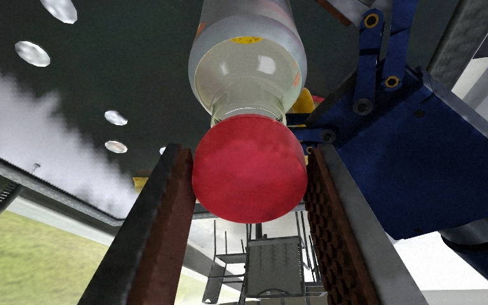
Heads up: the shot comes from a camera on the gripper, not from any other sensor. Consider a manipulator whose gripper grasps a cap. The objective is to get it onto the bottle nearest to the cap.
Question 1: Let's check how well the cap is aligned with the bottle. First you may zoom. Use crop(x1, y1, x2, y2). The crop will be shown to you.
crop(160, 80, 320, 240)
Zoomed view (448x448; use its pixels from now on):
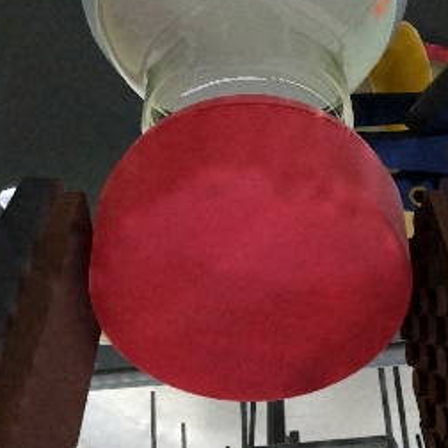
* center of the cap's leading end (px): (248, 213)
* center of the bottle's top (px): (247, 150)
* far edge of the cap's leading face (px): (250, 309)
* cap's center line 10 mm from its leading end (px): (249, 261)
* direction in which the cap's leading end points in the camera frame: [0.01, -0.59, 0.81]

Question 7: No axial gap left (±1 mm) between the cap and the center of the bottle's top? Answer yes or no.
no
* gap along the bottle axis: 11 mm
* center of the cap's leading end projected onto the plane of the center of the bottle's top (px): (247, 151)
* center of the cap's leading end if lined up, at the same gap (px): (248, 212)

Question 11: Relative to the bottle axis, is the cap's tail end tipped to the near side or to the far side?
near side

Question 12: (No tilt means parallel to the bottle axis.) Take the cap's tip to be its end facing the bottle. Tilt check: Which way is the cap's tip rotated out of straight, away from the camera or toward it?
The tip is rotated 17.7° away from the camera.

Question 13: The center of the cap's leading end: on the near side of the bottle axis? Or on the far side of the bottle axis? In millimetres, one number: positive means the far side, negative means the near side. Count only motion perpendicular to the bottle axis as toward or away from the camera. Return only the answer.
0
